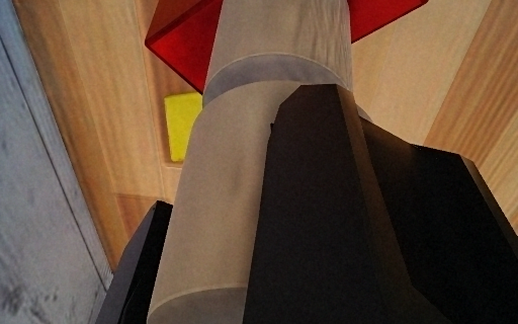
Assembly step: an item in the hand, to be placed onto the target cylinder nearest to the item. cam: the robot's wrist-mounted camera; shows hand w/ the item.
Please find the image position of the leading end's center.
[284, 150]
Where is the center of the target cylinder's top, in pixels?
[276, 114]
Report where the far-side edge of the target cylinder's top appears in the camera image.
[274, 162]
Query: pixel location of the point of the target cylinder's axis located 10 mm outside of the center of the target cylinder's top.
[273, 156]
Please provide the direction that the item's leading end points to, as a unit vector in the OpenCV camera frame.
[0.09, -0.77, 0.64]
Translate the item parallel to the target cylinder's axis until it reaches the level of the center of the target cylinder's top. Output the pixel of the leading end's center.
[289, 75]
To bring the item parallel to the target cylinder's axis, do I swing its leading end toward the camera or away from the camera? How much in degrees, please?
toward, 1°
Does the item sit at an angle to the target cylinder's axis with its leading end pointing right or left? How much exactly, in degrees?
0°
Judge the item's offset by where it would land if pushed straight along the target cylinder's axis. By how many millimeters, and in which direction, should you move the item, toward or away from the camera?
9.9 mm away from the camera
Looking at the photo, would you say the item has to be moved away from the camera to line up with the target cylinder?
Yes
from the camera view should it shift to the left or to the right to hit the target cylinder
to the left
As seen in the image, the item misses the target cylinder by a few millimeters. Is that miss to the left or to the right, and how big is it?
To the right, 1.6 mm
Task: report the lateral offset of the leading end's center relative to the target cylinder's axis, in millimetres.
10.0 mm
